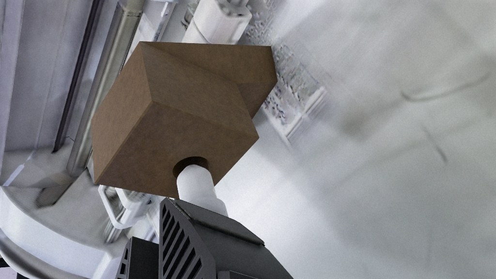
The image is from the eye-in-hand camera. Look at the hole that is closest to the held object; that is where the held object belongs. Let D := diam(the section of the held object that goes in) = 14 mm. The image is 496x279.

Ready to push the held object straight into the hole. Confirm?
No. Move the held object 6.6 mm away from the camera. Then slide it straight in.
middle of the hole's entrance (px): (191, 168)
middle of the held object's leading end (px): (191, 169)
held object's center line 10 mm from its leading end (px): (196, 188)
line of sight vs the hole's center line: 51.5 deg
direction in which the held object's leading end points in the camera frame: [-0.26, -0.70, 0.66]
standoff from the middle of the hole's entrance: 5.5 mm
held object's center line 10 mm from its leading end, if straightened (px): (196, 188)
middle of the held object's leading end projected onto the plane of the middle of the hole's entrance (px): (189, 159)
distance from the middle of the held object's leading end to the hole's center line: 6.6 mm
